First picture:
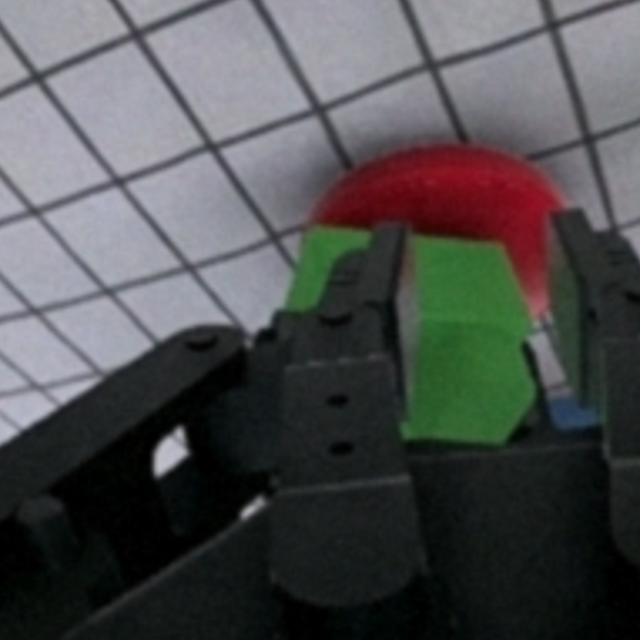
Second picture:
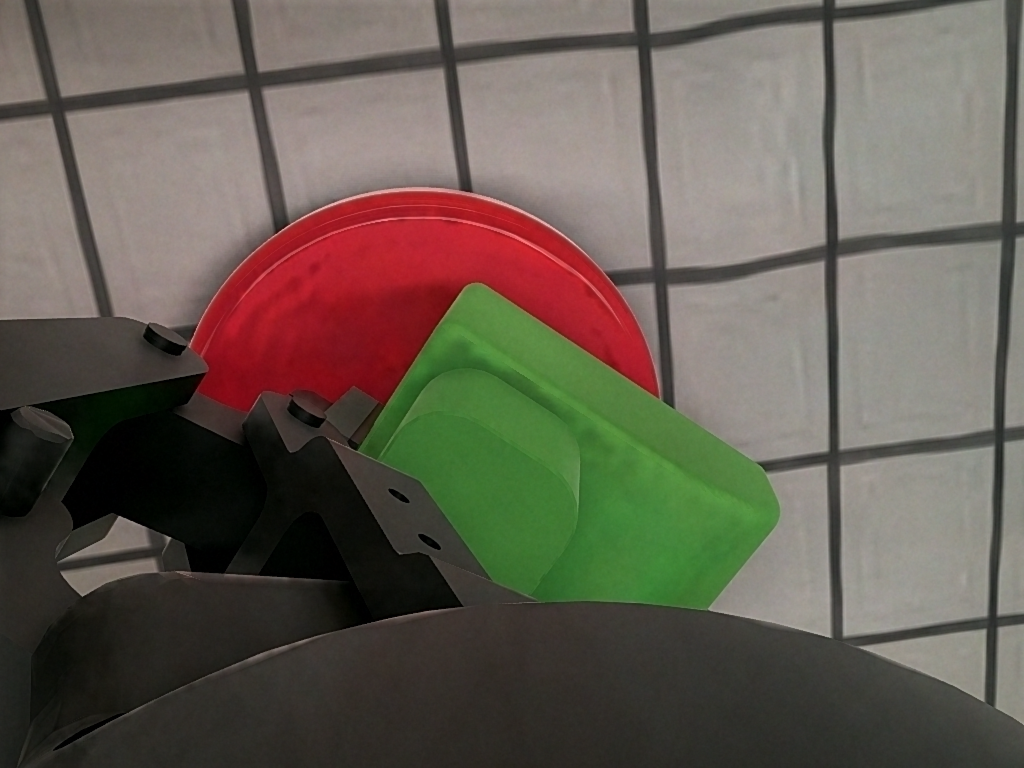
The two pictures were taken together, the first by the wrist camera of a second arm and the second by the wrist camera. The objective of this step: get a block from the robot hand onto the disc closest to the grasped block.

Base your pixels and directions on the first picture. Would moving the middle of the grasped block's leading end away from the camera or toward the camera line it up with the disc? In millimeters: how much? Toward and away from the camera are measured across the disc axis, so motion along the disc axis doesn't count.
away, 5.4 mm
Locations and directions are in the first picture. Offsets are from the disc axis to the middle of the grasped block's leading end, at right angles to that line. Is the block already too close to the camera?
Yes
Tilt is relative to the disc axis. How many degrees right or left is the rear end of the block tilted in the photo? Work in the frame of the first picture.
8° right.
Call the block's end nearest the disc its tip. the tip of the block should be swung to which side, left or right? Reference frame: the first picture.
right
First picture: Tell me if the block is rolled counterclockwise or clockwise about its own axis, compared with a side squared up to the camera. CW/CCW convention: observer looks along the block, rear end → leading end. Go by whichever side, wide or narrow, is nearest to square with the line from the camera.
clockwise
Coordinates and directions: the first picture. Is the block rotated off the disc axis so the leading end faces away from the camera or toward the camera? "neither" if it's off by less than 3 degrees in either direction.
neither
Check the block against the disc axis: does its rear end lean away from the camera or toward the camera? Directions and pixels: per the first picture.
toward
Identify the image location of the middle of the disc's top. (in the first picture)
x=441, y=277
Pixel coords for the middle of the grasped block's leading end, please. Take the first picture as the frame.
x=381, y=304
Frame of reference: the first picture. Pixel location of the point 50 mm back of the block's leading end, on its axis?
x=412, y=430
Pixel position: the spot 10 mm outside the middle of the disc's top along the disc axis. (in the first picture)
x=443, y=300
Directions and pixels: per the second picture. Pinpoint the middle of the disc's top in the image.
x=422, y=442
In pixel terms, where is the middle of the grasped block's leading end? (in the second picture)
x=525, y=511
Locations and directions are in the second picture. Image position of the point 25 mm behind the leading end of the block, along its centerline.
x=514, y=573
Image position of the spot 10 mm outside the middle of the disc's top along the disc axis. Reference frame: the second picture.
x=421, y=460
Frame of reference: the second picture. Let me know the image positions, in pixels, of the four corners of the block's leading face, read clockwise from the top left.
x=472, y=274, x=770, y=471, x=571, y=719, x=295, y=549
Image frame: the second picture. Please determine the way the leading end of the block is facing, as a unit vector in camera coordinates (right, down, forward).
[0.08, -0.28, 0.96]
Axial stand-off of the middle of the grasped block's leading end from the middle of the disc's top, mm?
13.9 mm
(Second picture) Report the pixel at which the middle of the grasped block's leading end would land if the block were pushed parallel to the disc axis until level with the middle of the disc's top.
x=519, y=483
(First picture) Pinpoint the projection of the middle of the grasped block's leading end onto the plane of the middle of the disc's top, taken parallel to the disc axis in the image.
x=380, y=272
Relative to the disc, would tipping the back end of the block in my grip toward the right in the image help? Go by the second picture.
Yes
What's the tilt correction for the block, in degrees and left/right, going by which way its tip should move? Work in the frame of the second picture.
8° left
